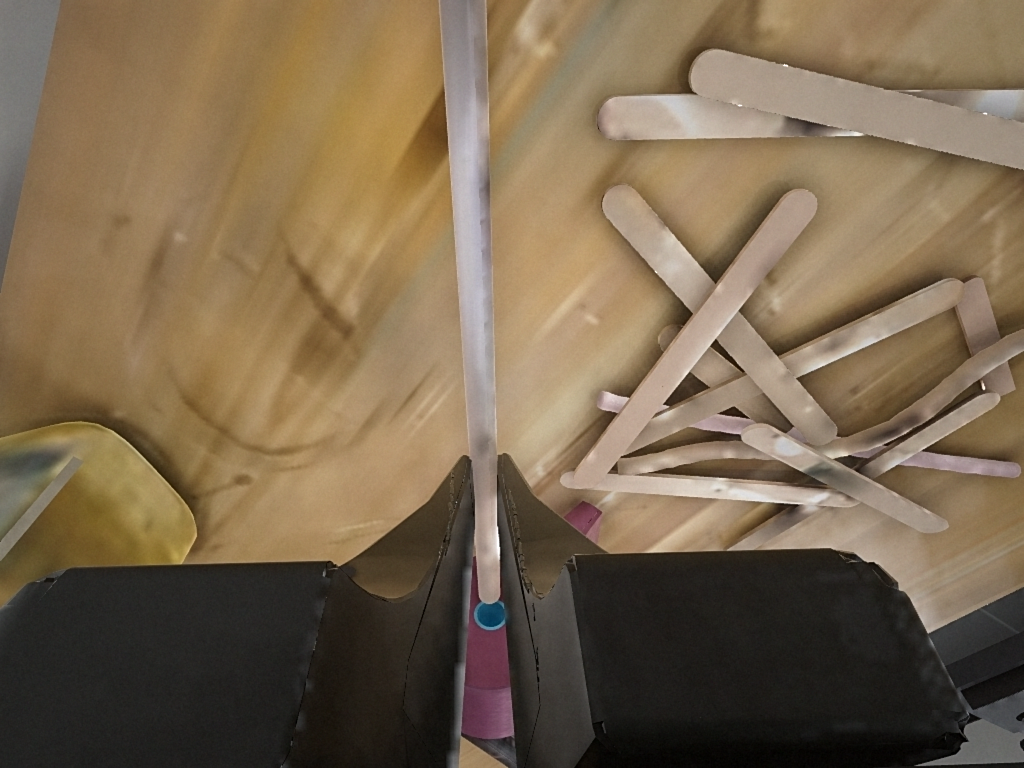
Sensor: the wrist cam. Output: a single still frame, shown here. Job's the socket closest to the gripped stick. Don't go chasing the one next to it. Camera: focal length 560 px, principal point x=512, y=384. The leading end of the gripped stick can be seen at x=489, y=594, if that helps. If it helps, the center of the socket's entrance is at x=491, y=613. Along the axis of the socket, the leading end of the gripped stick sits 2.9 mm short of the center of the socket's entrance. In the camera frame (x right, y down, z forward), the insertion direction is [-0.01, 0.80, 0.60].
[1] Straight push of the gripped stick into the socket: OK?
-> Not yet. Move the gripped stick 5 mm toward the viewer. Then slide it straight in.

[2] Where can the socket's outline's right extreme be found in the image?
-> x=505, y=613

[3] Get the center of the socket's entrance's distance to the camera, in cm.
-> 19.5 cm

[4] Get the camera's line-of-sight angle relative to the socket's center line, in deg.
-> 31

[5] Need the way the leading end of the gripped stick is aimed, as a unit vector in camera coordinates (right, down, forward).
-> [0.00, 0.78, 0.62]

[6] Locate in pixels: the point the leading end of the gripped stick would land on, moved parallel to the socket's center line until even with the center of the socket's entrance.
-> x=489, y=599
